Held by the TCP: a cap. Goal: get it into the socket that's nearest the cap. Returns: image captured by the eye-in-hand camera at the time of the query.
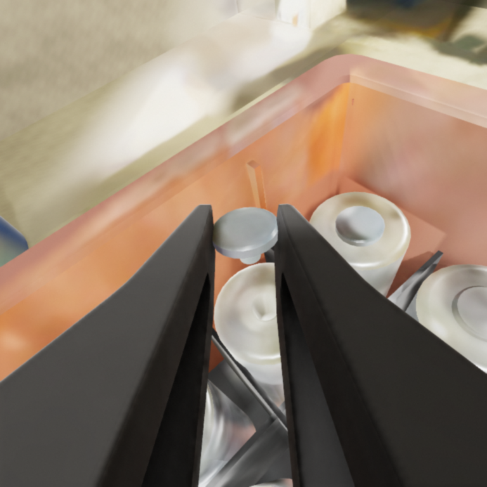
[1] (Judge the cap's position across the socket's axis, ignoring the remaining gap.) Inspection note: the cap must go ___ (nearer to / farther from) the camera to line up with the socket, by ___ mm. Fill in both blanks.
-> Nearer to, 2 mm
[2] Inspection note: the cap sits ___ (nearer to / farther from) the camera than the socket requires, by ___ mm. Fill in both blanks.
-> Farther from, 2 mm
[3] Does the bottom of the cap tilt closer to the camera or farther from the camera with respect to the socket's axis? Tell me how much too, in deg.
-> Closer, 13°
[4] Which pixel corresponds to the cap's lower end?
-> (250, 256)
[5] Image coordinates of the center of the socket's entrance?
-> (265, 307)
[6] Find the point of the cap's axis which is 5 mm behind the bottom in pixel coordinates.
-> (247, 241)
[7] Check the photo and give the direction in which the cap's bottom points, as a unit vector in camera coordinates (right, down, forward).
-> [0.16, 0.75, 0.65]
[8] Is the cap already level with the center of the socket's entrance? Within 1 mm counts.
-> No
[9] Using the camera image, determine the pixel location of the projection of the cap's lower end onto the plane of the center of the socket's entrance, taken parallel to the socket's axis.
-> (262, 302)
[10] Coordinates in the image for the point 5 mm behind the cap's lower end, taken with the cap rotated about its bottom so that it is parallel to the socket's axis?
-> (247, 245)
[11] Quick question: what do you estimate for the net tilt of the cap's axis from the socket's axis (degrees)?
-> 14°
